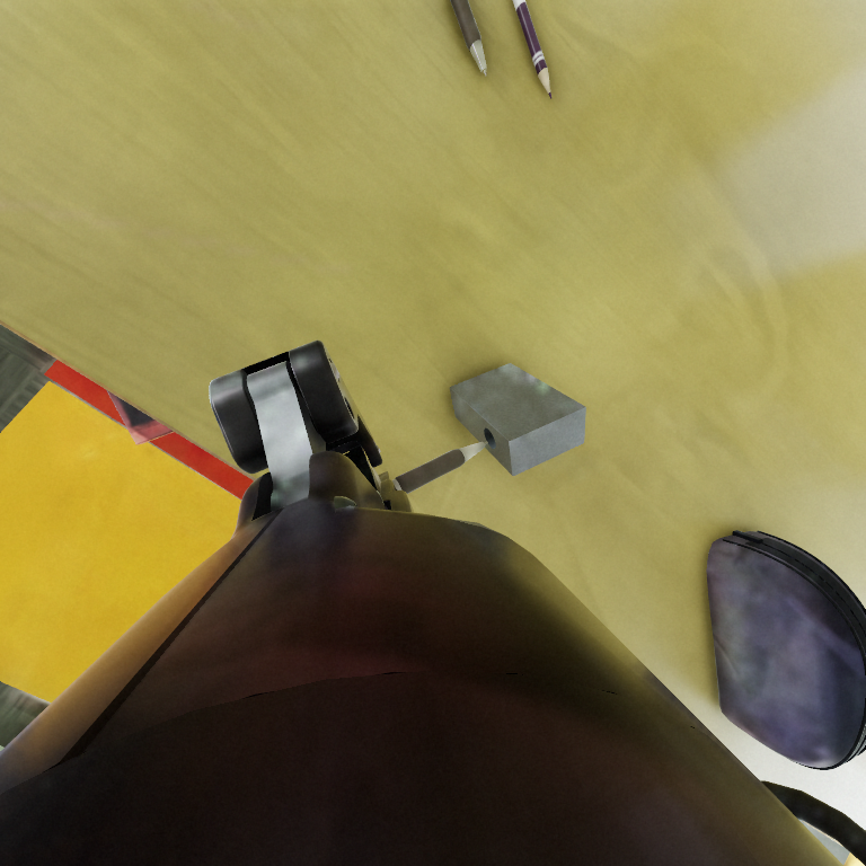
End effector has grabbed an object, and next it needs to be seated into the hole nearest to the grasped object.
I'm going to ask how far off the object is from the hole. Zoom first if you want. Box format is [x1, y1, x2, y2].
[400, 380, 520, 500]
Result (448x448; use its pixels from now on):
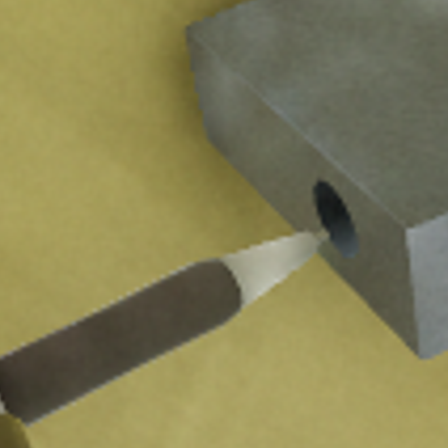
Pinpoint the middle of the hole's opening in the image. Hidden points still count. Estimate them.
(335, 219)
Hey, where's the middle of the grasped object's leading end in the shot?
(327, 234)
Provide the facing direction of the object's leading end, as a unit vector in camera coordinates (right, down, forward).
[0.85, -0.39, 0.35]
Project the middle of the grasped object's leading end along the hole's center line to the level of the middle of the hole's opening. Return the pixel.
(354, 222)
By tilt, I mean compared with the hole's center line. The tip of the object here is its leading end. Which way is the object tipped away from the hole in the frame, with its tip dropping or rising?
rising
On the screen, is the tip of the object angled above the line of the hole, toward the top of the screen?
Yes
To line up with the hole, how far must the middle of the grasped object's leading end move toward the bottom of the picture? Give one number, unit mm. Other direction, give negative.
-1.5
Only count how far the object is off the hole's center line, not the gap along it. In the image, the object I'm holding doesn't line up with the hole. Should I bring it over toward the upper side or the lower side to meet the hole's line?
upper
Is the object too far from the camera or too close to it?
Too close to the camera, by 7.1 mm.
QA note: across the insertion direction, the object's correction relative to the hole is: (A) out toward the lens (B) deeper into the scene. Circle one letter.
B
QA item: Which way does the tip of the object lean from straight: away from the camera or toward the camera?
The tip leans 9° away from the camera.
